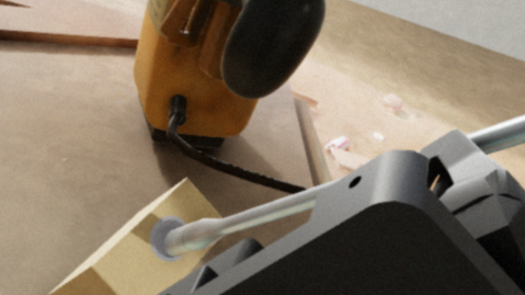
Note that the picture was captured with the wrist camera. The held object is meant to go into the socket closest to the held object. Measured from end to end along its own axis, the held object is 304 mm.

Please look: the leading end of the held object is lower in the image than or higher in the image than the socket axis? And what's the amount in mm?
3 mm lower
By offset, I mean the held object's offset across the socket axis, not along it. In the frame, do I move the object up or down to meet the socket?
up
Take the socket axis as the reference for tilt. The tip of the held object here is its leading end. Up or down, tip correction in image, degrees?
Down 5.8°
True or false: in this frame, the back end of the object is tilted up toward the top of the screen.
False
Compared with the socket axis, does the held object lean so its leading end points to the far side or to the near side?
far side
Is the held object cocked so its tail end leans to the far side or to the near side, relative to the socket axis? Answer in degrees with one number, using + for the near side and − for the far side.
6.4
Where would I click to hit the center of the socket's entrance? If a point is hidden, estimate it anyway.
(170, 238)
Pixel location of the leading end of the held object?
(176, 242)
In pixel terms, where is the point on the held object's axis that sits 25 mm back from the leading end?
(200, 234)
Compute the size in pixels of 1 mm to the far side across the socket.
1.7
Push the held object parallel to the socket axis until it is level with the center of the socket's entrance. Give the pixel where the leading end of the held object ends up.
(173, 244)
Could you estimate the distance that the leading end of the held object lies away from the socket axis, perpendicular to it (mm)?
3
